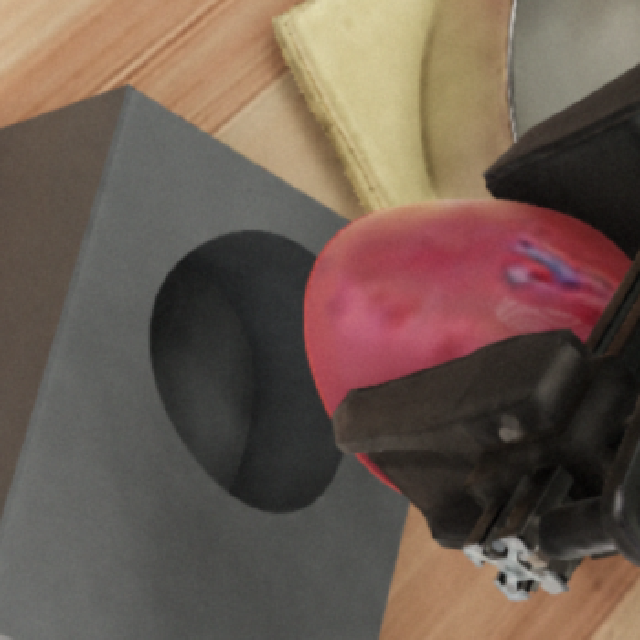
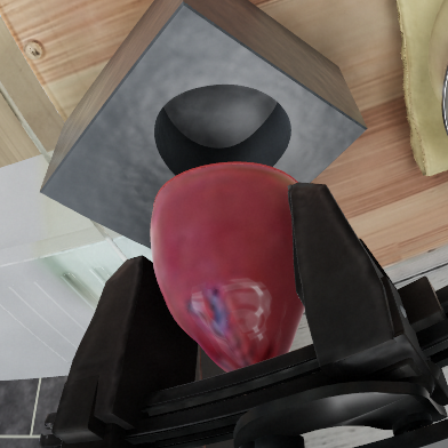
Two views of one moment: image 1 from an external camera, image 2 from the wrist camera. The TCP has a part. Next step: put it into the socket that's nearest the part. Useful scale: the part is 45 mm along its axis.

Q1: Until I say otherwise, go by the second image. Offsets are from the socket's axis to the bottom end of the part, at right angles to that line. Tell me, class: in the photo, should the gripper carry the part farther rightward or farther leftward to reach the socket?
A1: It should carry it farther leftward.
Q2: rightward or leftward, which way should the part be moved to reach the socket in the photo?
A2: leftward
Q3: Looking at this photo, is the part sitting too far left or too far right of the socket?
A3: It's sitting too far right.
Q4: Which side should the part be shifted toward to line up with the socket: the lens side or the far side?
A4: the lens side
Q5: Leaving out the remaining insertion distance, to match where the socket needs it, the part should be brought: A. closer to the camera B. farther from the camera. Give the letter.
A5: A
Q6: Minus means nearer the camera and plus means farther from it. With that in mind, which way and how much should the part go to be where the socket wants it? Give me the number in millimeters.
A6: -2.3 mm
